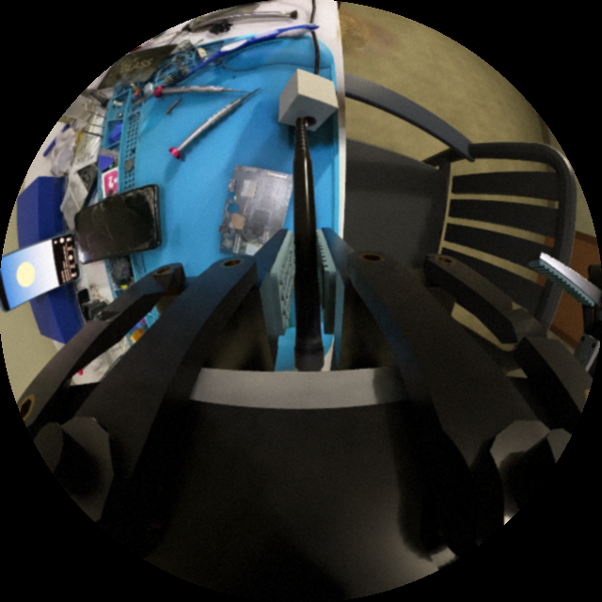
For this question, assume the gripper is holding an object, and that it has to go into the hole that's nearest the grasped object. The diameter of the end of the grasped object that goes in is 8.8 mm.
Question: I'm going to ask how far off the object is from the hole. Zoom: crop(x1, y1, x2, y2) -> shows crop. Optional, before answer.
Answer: crop(260, 80, 360, 180)
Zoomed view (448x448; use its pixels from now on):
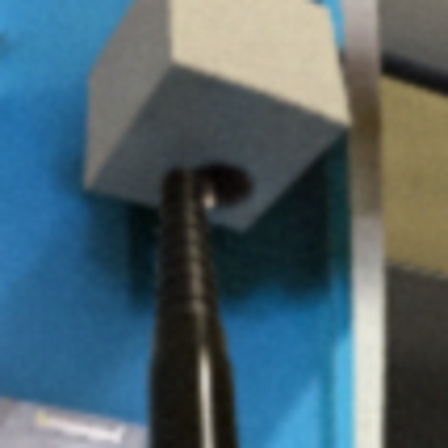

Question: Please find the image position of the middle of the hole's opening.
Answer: (217, 186)

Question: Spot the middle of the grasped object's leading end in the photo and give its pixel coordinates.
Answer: (180, 177)

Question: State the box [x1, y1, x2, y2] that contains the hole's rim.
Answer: [183, 165, 251, 206]

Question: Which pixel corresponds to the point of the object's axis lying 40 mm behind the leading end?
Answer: (189, 355)

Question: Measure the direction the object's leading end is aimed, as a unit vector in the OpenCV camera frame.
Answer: [-0.03, -1.00, -0.03]

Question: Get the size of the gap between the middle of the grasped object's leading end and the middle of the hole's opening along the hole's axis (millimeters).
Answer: 3.5 mm

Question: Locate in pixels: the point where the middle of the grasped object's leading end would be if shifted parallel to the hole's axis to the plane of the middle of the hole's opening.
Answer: (179, 163)

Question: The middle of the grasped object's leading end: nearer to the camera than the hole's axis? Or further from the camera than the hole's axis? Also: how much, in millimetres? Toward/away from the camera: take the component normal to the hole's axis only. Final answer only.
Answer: nearer, 6.5 mm

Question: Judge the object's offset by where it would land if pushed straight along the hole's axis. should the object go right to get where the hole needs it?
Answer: yes

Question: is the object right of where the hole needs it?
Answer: no

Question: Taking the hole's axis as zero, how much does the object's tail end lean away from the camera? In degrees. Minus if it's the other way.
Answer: -4

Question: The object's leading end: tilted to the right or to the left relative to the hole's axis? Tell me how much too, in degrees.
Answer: left, 1 degree
